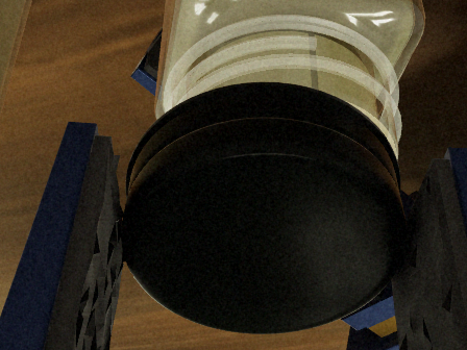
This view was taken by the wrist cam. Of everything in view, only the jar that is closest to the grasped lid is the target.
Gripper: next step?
Swing the grasped lid's back end 12° away from the viewer, pivoting on its leading end. Move the grasped lid 3.2 mm to the right. Then slide it straight on.
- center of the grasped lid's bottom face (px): x=262, y=193
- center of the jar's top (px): x=282, y=169
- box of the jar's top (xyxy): [167, 89, 397, 229]
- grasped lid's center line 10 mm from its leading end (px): x=263, y=241
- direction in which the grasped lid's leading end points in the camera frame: [0.01, -0.70, 0.71]
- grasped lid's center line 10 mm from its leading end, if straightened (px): x=263, y=250
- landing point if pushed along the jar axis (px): x=262, y=171
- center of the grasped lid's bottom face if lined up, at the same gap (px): x=283, y=191
